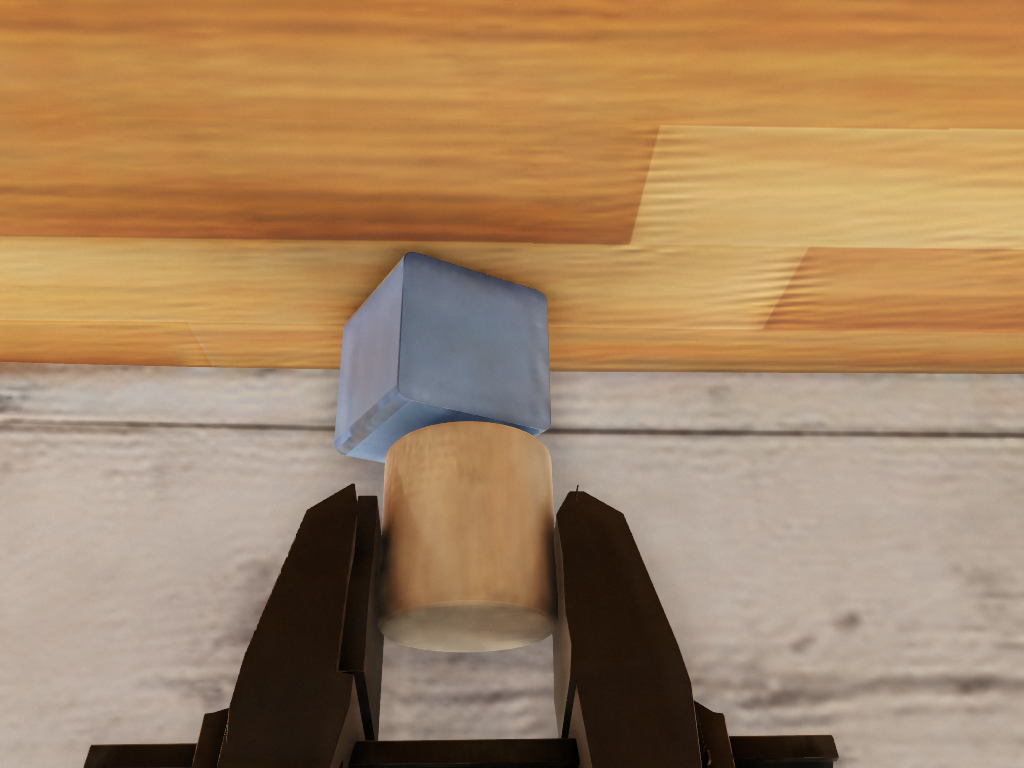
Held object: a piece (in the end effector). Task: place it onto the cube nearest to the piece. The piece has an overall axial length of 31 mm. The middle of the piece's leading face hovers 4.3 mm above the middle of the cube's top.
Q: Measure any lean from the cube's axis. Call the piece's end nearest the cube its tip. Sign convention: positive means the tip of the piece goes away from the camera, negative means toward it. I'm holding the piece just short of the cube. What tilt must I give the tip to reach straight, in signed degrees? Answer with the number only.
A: -5

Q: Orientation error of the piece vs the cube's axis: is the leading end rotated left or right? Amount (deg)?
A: 1° left

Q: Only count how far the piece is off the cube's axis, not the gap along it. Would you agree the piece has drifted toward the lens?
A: Yes

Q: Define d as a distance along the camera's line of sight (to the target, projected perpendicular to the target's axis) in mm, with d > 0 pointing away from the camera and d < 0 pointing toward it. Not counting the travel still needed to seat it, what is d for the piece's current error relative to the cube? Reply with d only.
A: -4

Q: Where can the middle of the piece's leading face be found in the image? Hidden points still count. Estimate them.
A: (468, 456)

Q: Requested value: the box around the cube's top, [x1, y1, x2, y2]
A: [334, 397, 551, 480]

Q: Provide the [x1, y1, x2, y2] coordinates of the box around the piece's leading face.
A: [385, 418, 550, 490]

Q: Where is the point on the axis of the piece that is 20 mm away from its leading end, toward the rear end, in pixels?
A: (468, 567)

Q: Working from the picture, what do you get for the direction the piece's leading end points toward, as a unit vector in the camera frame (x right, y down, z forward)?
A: [-0.02, -0.86, 0.50]

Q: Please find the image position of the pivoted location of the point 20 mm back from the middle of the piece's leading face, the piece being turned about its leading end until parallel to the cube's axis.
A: (466, 569)

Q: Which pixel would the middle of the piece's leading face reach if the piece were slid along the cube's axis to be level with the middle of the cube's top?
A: (468, 434)
